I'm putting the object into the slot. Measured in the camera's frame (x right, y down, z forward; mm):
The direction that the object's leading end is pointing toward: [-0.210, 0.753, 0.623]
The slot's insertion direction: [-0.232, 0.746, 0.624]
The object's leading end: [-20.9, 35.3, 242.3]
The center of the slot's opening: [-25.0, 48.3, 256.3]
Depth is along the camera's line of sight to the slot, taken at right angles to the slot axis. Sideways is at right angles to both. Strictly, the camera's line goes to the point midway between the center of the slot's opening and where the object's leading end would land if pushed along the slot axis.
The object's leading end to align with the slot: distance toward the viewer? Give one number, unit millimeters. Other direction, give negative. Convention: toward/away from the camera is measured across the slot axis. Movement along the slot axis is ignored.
-2.4
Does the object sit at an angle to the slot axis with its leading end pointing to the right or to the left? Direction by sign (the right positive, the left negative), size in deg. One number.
1
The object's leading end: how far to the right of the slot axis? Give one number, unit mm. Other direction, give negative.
-0.1
